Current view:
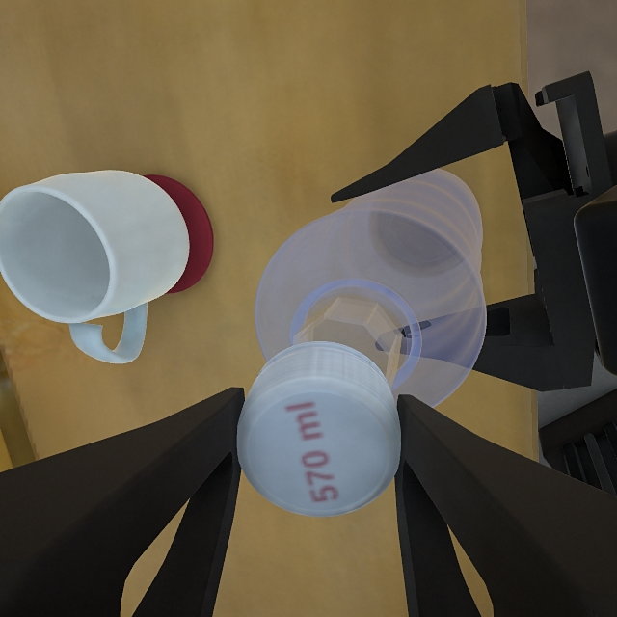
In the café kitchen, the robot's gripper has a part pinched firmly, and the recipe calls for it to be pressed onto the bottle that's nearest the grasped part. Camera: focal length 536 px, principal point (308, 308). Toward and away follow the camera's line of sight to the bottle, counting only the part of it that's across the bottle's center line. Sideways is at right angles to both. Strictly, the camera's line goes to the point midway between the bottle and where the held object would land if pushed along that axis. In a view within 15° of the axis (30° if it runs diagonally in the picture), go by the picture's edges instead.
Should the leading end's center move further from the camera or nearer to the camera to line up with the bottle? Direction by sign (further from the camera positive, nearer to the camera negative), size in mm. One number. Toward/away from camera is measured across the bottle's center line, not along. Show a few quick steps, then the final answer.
Leading end at (321, 404), bottle at (340, 365)
Gap along the axis ≈ 15.5 mm
Pushed straight on, it lands at (337, 375)
Its miss has a component of 10.7 px further from the camera
Scale that way ≈ 3.51 px/mm
Offset = 10.7 / 3.51 = 3.0 mm
Final answer: -3.0
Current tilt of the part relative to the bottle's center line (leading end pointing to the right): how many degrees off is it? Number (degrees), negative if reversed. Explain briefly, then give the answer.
Leading end at (321, 404)
10 mm back along its center line: (319, 429)
If it were straight, that would be at (308, 426)
The difference has a component of 10.6 px to the right
At about 4.81 px/mm, that's 10.6 / 4.81 = 2.2 mm
Its back end leans asin(2.2 / 10) = 13° that way, so its leading end points to the left
Final answer: -13
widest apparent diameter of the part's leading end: 141 px
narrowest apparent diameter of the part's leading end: 123 px
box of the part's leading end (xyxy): [251, 340, 392, 463]
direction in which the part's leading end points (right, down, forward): [0.06, -0.35, 0.94]
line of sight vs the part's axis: 31°
